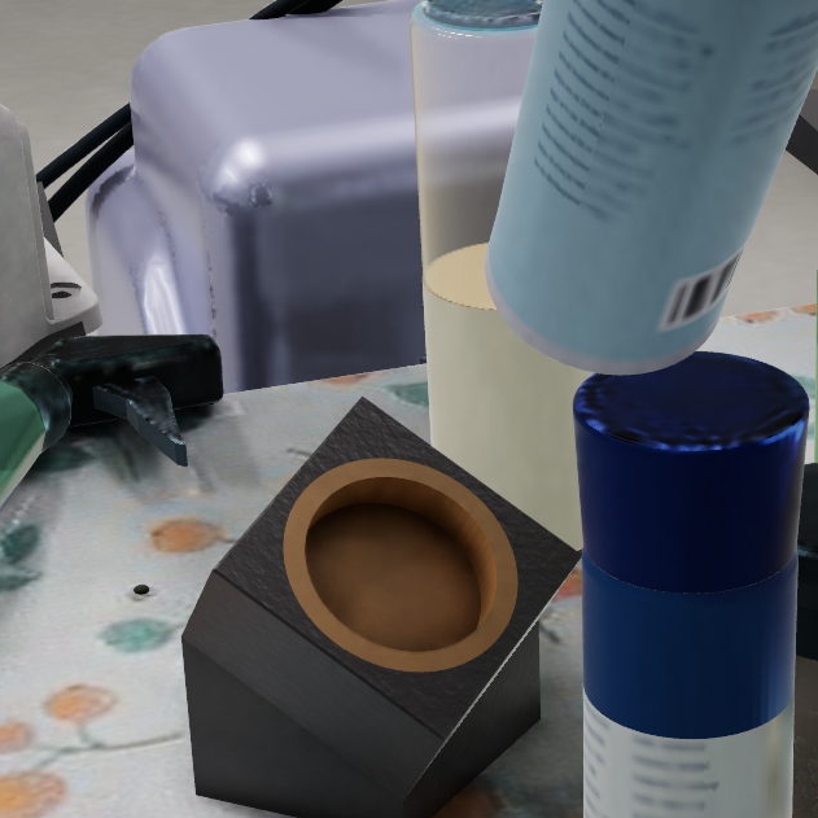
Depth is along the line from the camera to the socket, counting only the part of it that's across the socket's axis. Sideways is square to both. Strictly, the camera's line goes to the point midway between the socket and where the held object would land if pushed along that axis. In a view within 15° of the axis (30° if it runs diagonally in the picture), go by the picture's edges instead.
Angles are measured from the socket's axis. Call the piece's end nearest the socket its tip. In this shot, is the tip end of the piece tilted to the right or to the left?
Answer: It's tilted to the right.
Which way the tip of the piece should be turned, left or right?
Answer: It should be turned to the left.
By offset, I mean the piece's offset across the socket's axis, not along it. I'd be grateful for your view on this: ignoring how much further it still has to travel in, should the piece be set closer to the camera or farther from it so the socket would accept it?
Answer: farther
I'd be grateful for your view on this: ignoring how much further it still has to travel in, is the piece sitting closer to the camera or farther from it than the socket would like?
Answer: closer
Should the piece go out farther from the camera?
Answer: Yes
